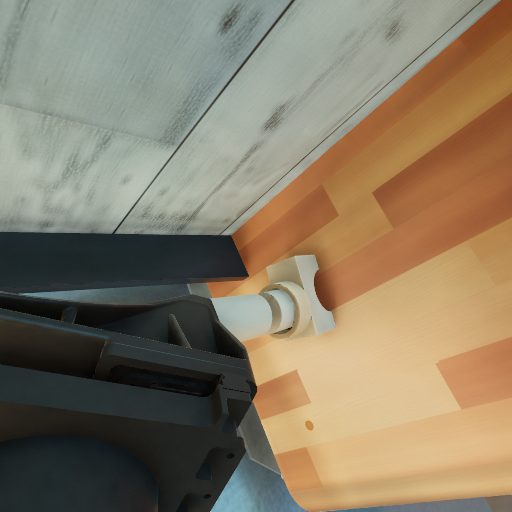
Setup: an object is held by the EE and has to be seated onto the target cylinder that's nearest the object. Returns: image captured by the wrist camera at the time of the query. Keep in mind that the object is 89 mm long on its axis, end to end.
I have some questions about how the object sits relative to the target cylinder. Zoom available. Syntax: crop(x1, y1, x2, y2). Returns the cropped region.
crop(220, 250, 320, 350)
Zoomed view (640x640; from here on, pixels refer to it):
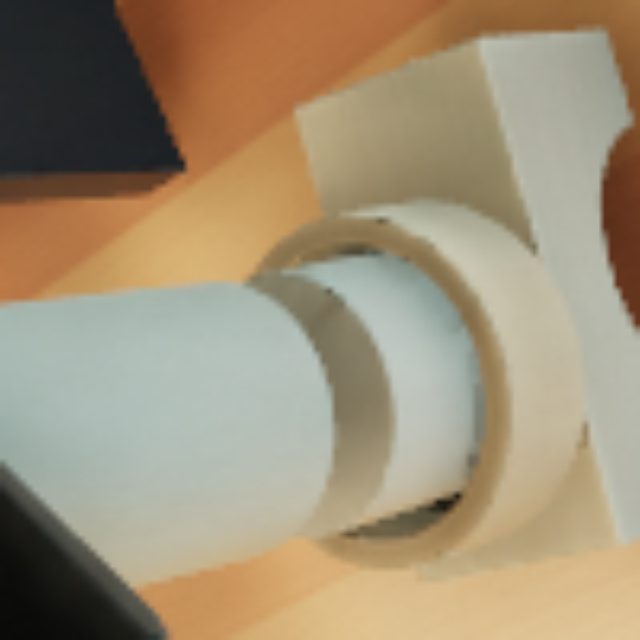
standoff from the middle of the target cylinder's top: 9.4 mm
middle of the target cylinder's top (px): (288, 405)
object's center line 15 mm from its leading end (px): (130, 436)
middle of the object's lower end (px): (227, 418)
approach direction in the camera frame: [0.65, -0.04, 0.76]
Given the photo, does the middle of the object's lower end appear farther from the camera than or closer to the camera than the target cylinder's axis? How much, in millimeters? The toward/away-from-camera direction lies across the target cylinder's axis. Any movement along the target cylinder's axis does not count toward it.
0.5 mm farther
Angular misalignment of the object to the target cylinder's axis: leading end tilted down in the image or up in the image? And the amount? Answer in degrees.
3 deg down
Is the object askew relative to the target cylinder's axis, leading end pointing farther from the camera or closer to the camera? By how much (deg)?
1 deg farther
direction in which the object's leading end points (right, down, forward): [0.65, 0.01, 0.76]
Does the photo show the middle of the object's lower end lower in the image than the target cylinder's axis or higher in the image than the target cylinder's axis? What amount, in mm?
0.3 mm higher
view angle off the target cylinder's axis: 41 deg
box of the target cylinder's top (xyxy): [188, 271, 396, 539]
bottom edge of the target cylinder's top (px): (322, 538)
